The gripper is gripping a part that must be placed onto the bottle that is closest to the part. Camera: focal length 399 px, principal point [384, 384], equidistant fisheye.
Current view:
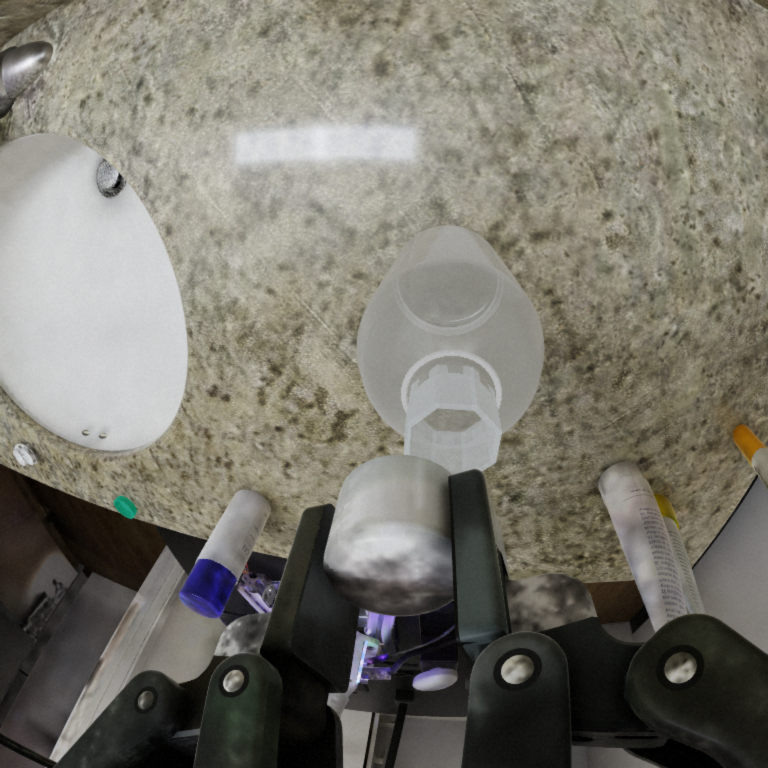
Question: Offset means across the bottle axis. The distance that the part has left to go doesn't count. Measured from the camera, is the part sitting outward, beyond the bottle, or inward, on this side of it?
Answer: Outward
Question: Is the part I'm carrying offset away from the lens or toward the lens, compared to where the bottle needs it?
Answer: It's offset away from the lens.
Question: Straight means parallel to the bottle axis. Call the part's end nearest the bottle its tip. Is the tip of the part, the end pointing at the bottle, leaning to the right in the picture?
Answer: No
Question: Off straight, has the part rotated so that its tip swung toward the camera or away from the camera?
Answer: Away from the camera
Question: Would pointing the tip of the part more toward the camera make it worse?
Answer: No
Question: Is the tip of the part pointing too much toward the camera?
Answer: No
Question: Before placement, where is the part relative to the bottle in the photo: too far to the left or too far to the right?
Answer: It's too far to the left.
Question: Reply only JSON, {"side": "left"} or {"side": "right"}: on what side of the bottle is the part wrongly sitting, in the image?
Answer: {"side": "left"}
